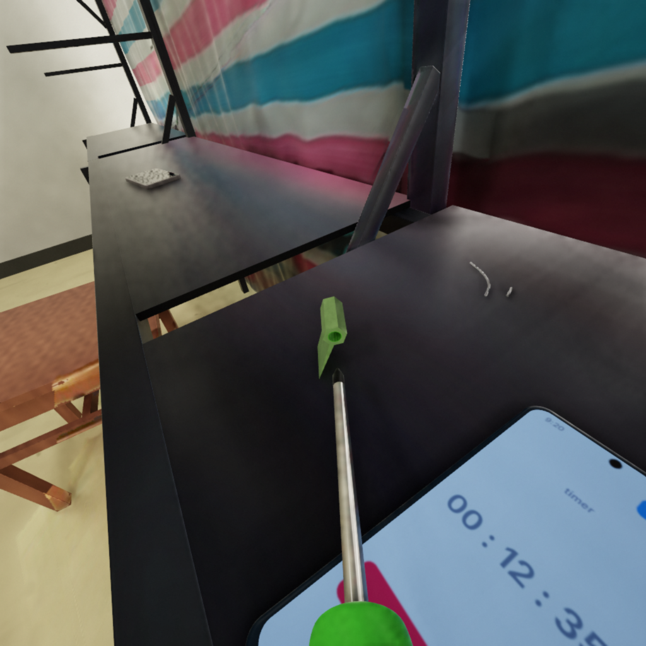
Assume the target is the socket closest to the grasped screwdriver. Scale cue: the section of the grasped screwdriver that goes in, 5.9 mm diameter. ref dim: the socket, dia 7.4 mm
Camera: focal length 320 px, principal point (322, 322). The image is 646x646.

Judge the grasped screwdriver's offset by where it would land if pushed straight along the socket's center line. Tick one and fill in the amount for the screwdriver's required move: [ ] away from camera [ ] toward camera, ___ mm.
Toward camera, 6 mm
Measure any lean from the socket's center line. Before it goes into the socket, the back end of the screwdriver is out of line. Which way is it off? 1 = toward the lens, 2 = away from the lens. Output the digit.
1
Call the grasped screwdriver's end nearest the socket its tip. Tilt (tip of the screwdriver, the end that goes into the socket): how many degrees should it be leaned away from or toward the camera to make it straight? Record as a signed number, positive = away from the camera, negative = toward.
-15°
